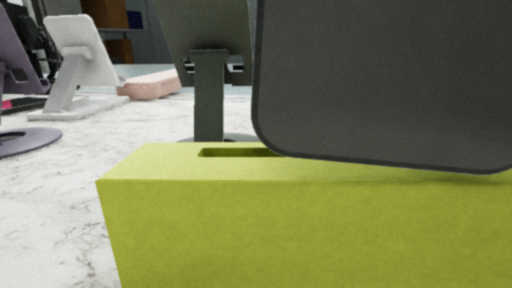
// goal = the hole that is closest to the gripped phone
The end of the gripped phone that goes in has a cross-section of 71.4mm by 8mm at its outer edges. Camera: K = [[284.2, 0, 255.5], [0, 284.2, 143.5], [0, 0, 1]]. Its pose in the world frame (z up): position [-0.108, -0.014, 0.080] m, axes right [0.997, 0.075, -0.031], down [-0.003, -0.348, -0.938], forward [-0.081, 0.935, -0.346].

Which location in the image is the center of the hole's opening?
x=301, y=152

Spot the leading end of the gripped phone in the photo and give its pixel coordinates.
x=377, y=162

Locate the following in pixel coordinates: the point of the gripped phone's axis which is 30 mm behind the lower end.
x=401, y=47

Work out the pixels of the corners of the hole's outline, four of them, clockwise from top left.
x=202, y=147, x=404, y=147, x=416, y=157, x=195, y=157

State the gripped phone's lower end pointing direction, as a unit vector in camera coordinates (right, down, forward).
[-0.06, 0.95, 0.30]

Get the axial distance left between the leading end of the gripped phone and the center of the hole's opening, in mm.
4.5 mm

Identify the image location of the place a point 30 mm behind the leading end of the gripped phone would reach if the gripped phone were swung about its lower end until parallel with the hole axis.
x=392, y=47

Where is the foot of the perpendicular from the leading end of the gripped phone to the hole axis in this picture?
x=301, y=140

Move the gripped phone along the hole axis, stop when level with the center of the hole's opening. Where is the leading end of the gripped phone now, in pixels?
x=375, y=177

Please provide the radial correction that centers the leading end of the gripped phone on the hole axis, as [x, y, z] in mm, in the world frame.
[-19.2, 19.0, 0.0]

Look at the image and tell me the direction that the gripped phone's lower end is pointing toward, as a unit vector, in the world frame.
[-0.09, -0.05, -0.99]

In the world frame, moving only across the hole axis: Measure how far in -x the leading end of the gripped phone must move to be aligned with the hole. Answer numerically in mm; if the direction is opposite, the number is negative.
19.2

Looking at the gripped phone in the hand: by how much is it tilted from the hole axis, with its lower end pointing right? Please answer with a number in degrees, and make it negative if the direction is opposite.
-4

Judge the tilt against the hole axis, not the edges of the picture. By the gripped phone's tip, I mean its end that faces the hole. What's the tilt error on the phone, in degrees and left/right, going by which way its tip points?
4° left

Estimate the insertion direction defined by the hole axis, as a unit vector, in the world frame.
[0.00, 0.00, -1.00]

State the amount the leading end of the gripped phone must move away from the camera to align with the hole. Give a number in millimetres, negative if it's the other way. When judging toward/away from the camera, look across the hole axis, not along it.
14.7

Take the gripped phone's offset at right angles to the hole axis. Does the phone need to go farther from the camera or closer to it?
Farther from the camera, by 14.7 mm.

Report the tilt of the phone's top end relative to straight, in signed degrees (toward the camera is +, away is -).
-4°

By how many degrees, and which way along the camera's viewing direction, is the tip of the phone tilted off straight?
4° toward the camera

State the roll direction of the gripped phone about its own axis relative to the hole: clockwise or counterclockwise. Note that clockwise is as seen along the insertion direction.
clockwise

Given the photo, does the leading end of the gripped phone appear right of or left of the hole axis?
right

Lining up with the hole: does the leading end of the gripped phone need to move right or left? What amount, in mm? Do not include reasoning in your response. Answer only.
left, 22.7 mm
